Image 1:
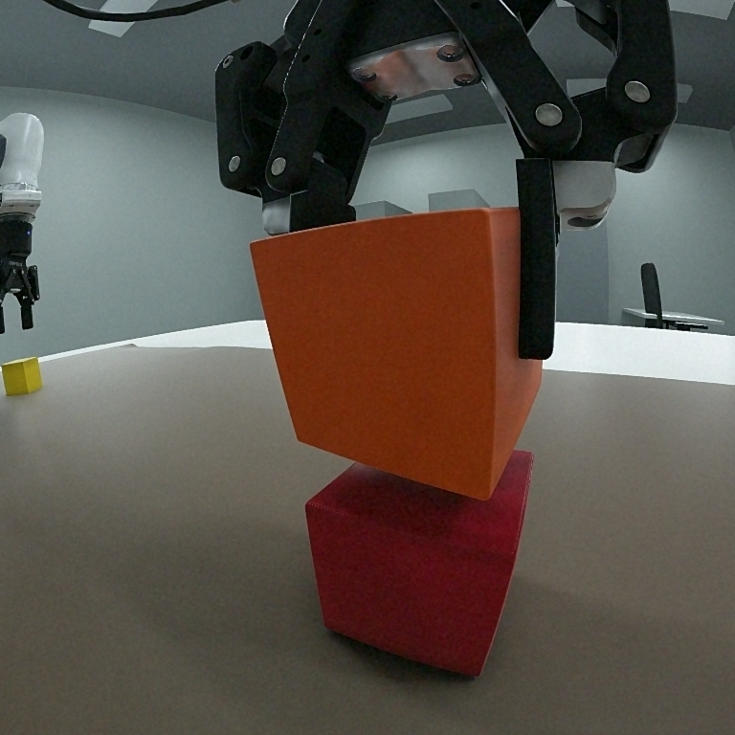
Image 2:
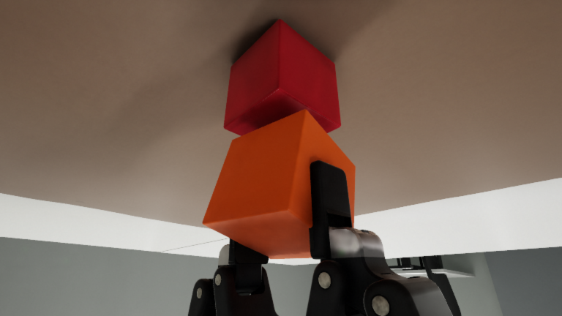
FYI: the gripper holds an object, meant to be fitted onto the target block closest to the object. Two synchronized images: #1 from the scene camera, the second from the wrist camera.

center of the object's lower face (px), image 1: (429, 413)
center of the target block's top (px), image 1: (435, 476)
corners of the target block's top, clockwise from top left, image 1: (300, 502), (388, 431), (535, 449), (518, 554)
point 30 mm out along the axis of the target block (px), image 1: (437, 361)
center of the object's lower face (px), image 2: (293, 152)
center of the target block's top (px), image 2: (281, 128)
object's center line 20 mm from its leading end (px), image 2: (287, 184)
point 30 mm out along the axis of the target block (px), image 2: (281, 177)
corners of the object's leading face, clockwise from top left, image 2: (231, 139), (306, 107), (356, 166), (285, 183)
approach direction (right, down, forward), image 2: [0.01, -0.90, 0.44]
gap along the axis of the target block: 1.50 cm
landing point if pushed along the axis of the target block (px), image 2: (293, 129)
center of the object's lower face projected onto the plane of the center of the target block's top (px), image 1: (428, 465)
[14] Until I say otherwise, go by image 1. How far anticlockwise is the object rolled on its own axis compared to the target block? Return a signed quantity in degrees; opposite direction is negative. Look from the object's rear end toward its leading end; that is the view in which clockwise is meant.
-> -8
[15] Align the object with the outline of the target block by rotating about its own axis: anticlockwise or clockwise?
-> anticlockwise
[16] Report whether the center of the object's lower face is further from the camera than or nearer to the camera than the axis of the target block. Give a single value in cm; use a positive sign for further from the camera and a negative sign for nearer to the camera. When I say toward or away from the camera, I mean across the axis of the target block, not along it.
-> +0.65
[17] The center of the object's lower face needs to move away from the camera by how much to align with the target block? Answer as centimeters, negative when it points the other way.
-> -0.65
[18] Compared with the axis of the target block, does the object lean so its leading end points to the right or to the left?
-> right
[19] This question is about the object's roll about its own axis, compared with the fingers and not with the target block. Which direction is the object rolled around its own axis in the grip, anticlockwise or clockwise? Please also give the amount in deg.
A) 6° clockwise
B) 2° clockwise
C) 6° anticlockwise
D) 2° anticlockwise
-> A
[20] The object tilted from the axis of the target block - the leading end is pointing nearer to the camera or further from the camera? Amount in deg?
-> 13° further
